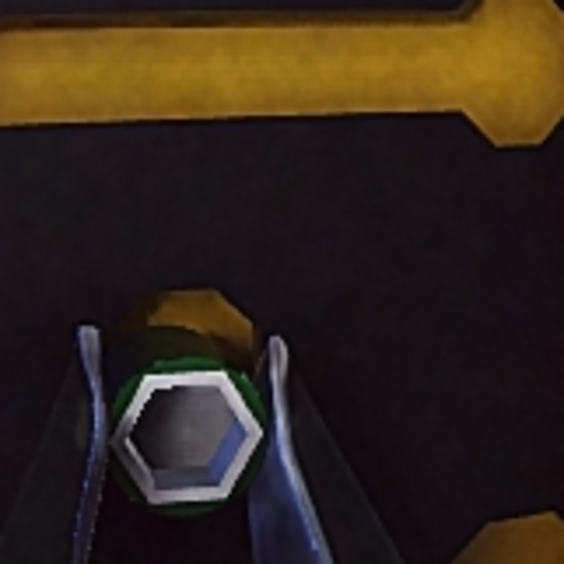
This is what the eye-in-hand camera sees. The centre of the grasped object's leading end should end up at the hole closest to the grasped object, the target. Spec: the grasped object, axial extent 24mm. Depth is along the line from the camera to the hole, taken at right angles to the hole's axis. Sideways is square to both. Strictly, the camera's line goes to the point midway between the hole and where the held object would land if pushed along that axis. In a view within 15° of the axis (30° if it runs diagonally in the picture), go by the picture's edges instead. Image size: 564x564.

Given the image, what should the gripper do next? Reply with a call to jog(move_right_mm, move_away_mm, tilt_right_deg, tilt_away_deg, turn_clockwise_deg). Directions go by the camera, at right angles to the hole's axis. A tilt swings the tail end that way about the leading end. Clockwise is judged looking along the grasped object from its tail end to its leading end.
jog(4.6, -2.0, 0, 1, 0)
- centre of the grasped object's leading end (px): (163, 395)
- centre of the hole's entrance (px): (183, 368)
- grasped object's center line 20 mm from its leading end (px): (182, 430)
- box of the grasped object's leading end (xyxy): [91, 324, 234, 463]
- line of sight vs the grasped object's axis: 15°
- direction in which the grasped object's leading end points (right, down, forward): [-0.12, 0.00, 0.99]
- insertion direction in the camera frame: [-0.12, -0.01, 0.99]
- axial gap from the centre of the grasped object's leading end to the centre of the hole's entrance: 1 mm
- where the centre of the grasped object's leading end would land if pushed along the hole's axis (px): (163, 394)
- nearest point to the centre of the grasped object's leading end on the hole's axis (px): (183, 369)
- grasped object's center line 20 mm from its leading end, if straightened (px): (182, 432)
